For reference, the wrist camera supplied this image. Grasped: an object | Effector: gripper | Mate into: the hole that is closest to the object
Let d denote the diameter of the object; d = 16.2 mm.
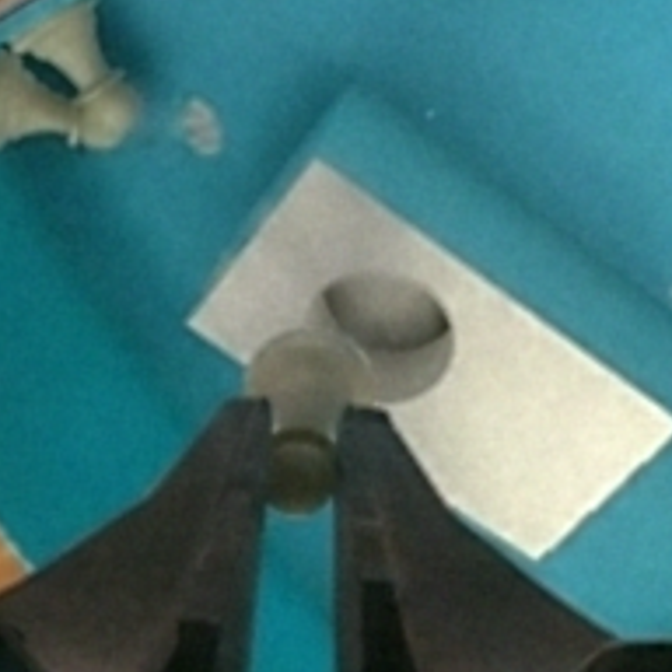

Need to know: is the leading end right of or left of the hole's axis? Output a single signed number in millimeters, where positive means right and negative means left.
-7
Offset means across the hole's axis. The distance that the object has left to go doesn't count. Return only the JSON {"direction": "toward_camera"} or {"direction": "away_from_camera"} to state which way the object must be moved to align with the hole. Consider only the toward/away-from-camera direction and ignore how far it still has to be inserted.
{"direction": "away_from_camera"}
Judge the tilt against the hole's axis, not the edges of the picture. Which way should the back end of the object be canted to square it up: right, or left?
It should be canted left.
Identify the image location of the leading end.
[311, 381]
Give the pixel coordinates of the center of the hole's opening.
[378, 339]
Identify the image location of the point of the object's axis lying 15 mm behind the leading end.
[301, 452]
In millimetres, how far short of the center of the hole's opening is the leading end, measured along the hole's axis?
19 mm
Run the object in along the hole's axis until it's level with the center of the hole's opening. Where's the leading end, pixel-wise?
[337, 310]
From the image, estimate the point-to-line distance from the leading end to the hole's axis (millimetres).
7 mm
